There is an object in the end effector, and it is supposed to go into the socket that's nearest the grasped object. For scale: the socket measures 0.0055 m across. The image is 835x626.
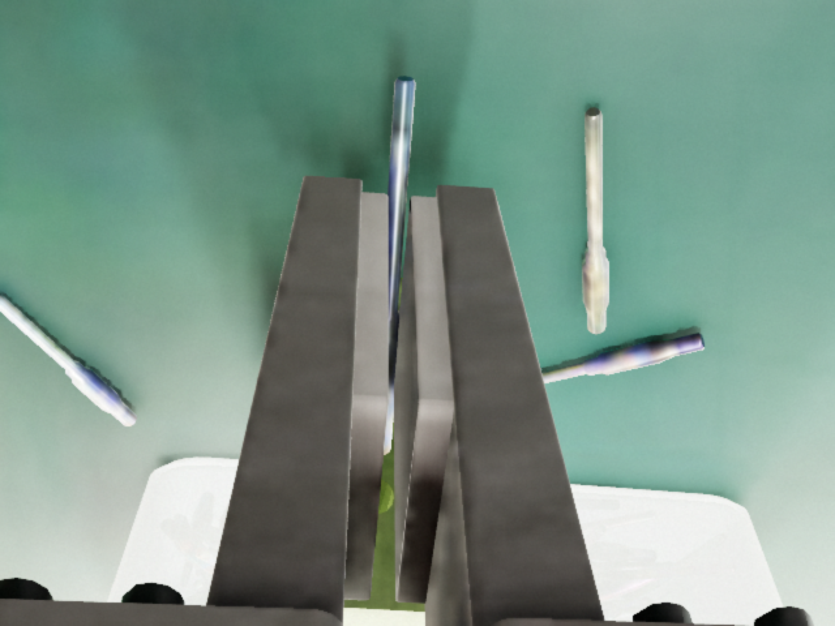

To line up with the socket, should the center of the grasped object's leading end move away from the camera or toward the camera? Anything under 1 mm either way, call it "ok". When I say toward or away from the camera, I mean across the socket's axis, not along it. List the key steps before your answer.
Leading end at (379, 450), socket at (374, 496)
Gap along the axis ≈ 11.2 mm
Pushed straight in, it lands at (371, 483)
Its miss has a component of 11.6 px away from the camera
Scale that way ≈ 6.52 px/mm
Offset = 11.6 / 6.52 = 1.8 mm
Answer: Toward
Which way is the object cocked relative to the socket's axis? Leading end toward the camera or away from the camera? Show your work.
Leading end at (379, 450)
50 mm back along its center line: (404, 88)
If it were straight, that would be at (431, 217)
The difference has a component of 152.1 px away from the camera
At about 7.43 px/mm, that's 152.1 / 7.43 = 20.5 mm
Its tail end leans asin(20.5 / 50) = 24° that way, so its leading end points toward the camera
Answer: Toward
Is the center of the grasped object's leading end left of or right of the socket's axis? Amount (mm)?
Left, 0.9 mm
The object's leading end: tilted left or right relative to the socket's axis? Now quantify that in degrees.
Right, 7°
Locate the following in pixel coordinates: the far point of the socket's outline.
(378, 478)
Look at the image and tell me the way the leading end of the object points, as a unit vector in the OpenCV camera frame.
[-0.08, 0.85, 0.52]
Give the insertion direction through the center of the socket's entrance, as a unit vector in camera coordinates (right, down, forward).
[-0.13, 0.54, 0.83]
